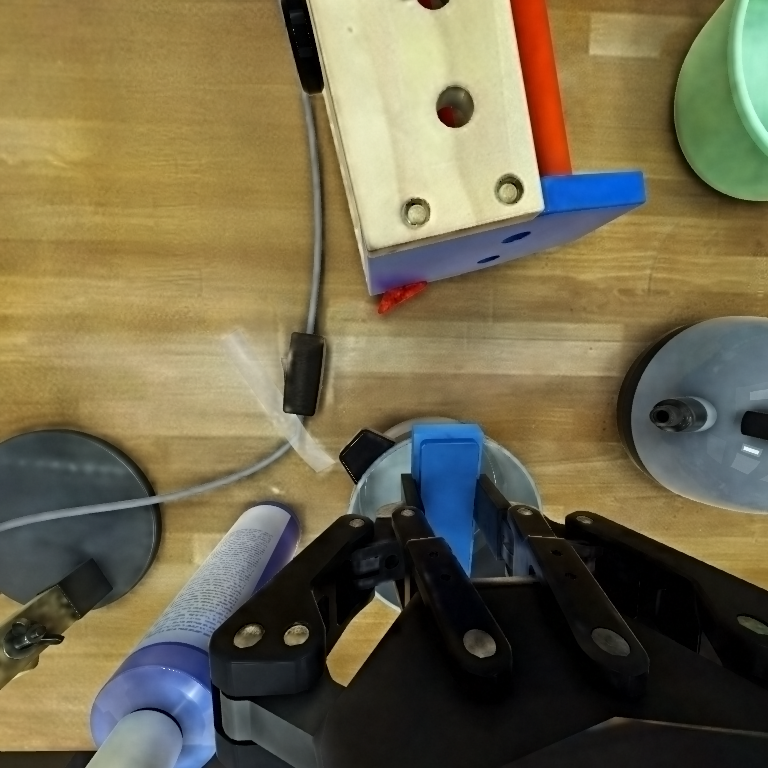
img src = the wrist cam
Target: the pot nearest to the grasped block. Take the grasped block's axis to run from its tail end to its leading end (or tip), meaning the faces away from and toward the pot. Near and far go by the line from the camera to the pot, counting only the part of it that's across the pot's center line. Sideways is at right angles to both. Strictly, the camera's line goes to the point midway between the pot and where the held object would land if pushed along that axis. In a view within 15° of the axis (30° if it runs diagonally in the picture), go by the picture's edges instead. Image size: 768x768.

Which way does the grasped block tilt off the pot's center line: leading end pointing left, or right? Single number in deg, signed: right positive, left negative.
4
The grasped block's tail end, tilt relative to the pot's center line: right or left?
Left
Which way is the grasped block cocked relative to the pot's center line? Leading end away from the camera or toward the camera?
Toward
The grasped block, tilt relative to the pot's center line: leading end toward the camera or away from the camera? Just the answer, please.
Toward
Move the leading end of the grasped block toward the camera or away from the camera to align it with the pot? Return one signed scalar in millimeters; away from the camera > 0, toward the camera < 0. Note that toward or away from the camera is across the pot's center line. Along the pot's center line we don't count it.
30
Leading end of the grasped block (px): [440, 507]
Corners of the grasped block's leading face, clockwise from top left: [411, 424], [477, 423], [464, 577], [408, 578]
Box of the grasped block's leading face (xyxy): [408, 423, 477, 578]
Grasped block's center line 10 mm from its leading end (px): [444, 521]
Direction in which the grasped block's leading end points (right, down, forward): [-0.02, -0.30, 0.95]
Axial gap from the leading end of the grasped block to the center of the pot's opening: 29 mm
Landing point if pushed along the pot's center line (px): [431, 484]
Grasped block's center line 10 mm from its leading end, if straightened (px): [444, 517]
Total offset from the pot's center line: 30 mm
